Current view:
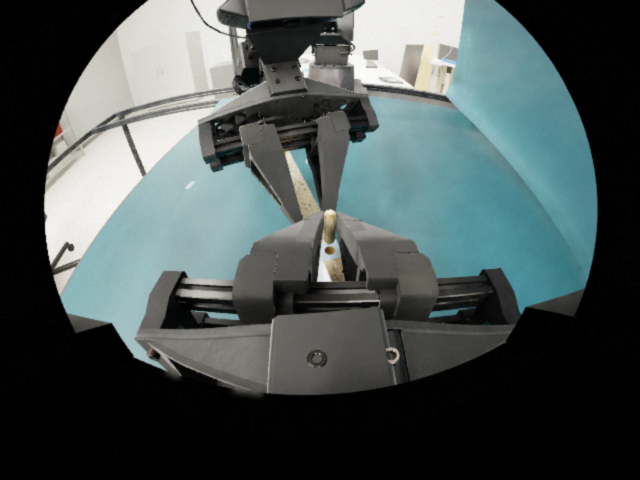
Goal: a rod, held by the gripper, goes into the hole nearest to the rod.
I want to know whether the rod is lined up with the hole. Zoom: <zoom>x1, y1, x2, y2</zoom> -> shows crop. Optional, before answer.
<zoom>300, 180, 400, 280</zoom>
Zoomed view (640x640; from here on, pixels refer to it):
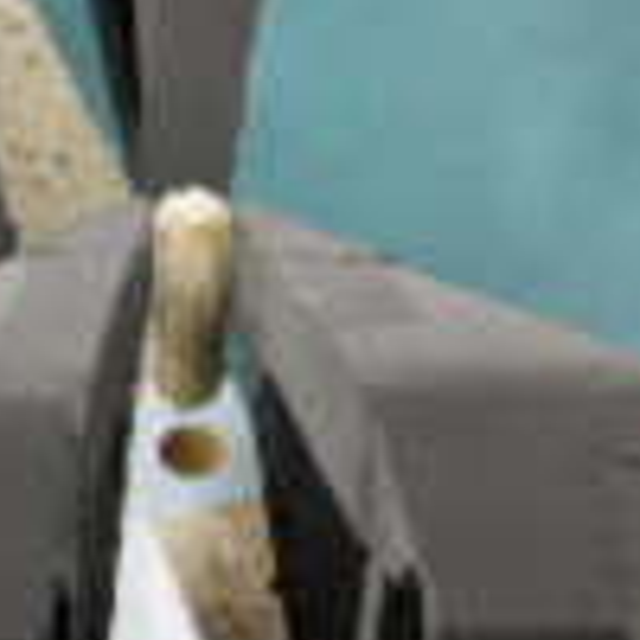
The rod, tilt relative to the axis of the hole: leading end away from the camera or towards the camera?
Towards
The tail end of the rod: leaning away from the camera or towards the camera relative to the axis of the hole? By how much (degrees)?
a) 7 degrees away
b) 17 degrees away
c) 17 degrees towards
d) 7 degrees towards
a
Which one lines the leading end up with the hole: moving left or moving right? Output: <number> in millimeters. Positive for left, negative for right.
-1
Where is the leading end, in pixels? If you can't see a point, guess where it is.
(188, 390)
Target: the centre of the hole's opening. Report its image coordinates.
(190, 451)
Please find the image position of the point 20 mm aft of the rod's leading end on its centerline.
(191, 245)
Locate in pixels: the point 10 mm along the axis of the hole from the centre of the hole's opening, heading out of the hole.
(192, 393)
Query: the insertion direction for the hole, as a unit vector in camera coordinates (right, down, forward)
[0.01, 0.67, 0.74]
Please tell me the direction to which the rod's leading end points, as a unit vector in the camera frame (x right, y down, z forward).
[0.00, 0.76, 0.65]
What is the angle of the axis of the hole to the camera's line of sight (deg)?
40 degrees
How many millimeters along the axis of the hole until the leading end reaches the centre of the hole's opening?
10 mm
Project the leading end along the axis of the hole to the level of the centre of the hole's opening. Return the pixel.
(186, 446)
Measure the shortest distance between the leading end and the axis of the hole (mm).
1 mm
